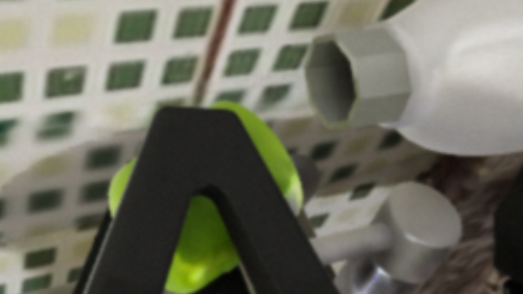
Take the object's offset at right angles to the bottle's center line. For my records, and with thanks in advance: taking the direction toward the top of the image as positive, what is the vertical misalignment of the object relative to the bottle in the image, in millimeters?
-12.9 mm
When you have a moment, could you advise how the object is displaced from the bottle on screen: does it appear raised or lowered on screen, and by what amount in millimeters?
Lowered, 12.9 mm
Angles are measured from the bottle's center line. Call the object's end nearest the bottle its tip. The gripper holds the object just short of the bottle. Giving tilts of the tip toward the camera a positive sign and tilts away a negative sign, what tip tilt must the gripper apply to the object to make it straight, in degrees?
+4.8°
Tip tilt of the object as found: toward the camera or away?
As found, the tip is tilted 4.8° away from the camera.
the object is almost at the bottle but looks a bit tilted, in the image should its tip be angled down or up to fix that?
its tip should be angled down.
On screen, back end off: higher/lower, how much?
Lower, 21.8°
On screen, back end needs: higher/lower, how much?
Higher, 21.8°
